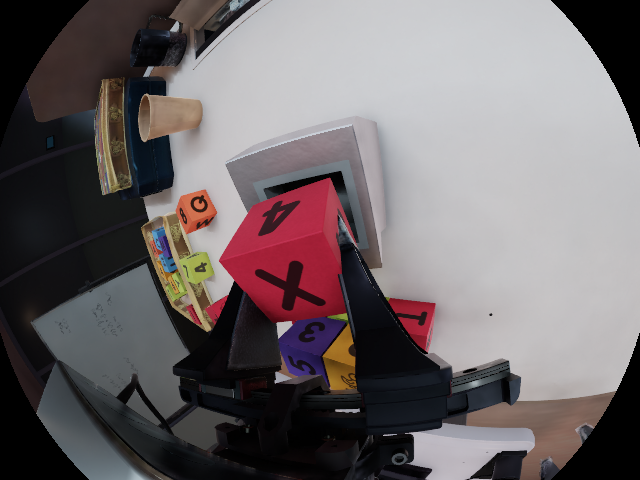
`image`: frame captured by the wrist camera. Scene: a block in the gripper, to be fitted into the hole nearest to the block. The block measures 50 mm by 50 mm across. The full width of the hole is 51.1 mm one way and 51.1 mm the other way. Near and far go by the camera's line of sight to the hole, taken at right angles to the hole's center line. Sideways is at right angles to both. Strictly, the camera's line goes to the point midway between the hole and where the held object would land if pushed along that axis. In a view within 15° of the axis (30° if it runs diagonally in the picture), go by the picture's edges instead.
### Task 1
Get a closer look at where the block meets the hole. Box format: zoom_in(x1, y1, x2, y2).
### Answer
zoom_in(200, 100, 410, 310)
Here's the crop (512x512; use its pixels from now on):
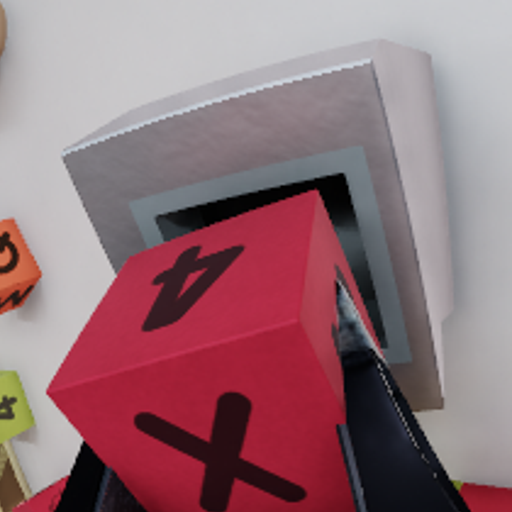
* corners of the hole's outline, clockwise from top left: (153, 216), (344, 172), (388, 348), (220, 368)
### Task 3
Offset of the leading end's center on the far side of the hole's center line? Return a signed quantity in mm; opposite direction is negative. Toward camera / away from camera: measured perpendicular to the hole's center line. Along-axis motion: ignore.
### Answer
2.2
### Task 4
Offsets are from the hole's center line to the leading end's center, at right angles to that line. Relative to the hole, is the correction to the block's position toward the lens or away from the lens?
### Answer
Toward the lens
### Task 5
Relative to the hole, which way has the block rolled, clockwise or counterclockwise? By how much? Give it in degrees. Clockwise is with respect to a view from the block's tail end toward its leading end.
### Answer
counterclockwise, 5 degrees
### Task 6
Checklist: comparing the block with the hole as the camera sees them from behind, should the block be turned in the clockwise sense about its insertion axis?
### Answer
Yes
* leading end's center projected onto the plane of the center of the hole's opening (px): (268, 287)
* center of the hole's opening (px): (273, 282)
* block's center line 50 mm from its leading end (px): (222, 460)
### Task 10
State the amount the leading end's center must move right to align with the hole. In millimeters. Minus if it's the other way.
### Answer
0.9
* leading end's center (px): (259, 307)
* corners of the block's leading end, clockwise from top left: (128, 255), (317, 187), (384, 357), (217, 398)
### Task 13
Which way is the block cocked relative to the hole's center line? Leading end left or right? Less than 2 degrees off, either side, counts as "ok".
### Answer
left
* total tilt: 5 degrees
